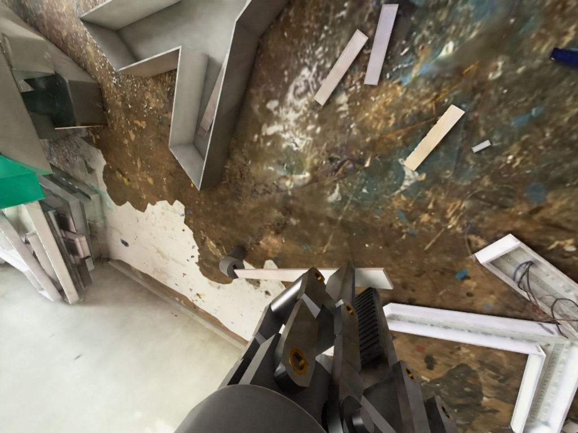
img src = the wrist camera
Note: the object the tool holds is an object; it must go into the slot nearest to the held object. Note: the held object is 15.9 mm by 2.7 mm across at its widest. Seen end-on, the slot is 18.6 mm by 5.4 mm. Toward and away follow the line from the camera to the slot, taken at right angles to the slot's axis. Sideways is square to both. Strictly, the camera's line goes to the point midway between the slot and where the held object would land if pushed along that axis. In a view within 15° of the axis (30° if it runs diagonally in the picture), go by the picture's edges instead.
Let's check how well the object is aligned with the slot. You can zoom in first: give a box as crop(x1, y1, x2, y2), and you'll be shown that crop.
crop(190, 230, 290, 330)
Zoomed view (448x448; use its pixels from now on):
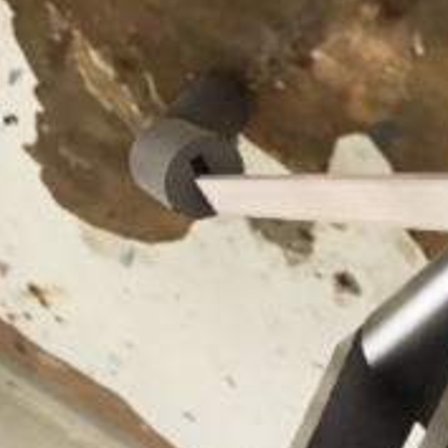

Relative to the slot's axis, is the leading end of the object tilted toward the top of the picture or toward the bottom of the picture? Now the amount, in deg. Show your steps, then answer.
Leading end at (209,194)
50 mm back along its center line: (266,196)
If it were straight, that would be at (260,225)
The difference has a component of 27.9 px toward the top of the picture
At about 3.17 px/mm, that's 27.9 / 3.17 = 8.8 mm
Its rear end leans asin(8.8 / 50) = 10° that way, so its leading end points toward the bottom of the picture
Answer: down, 10 deg

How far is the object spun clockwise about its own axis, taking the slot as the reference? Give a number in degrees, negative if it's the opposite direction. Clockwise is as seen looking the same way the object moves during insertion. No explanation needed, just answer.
-4
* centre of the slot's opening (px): (205,177)
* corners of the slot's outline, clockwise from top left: (188,161), (201,153), (221,193), (210,201)
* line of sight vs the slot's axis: 23 deg
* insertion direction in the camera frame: [-0.55, 0.03, 0.84]
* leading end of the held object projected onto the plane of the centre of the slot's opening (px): (199,188)
